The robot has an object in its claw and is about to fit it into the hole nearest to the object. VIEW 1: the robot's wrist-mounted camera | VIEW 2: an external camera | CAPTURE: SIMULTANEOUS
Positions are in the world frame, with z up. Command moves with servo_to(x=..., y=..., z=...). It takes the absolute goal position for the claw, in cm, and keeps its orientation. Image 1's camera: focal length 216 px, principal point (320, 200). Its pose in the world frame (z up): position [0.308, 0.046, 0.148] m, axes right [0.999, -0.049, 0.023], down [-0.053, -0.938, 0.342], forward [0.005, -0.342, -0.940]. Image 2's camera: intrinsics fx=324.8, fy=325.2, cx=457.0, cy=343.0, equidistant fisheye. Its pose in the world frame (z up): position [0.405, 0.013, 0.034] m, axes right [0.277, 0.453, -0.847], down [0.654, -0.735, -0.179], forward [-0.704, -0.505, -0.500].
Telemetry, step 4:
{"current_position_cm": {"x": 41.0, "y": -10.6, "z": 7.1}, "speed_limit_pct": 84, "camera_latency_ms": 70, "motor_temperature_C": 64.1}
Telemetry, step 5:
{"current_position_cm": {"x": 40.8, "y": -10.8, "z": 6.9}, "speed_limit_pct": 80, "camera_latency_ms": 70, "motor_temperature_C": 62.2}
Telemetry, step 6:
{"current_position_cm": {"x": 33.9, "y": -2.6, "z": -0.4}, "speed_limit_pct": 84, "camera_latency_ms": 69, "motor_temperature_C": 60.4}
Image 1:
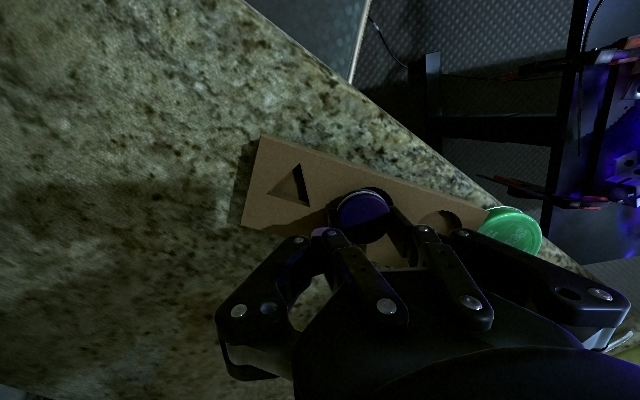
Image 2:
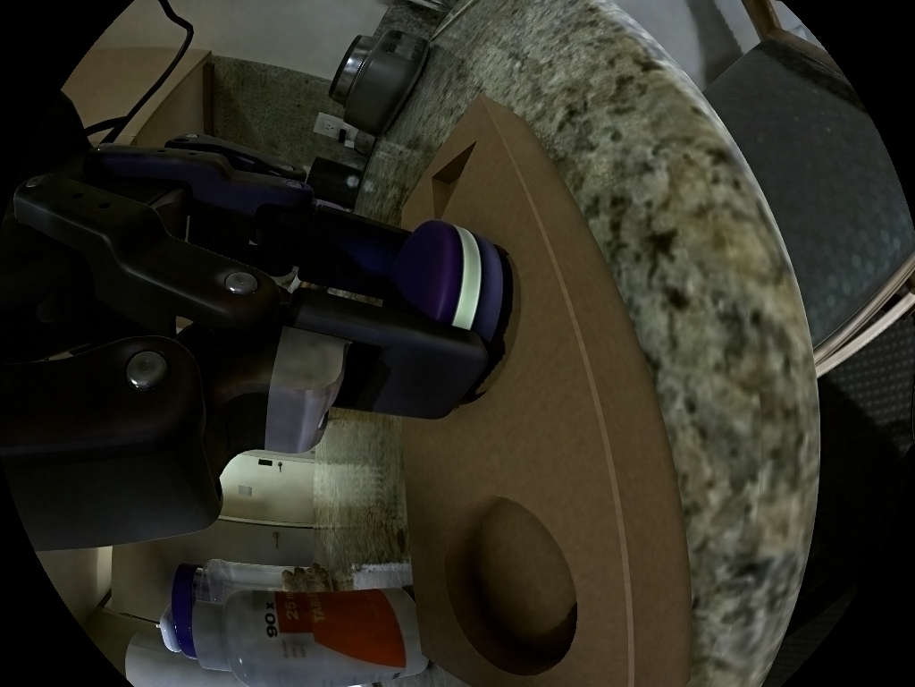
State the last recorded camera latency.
69 ms
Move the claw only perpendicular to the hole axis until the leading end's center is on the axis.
servo_to(x=34.5, y=-2.5, z=-0.4)
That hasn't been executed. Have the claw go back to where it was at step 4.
servo_to(x=41.0, y=-10.6, z=7.1)
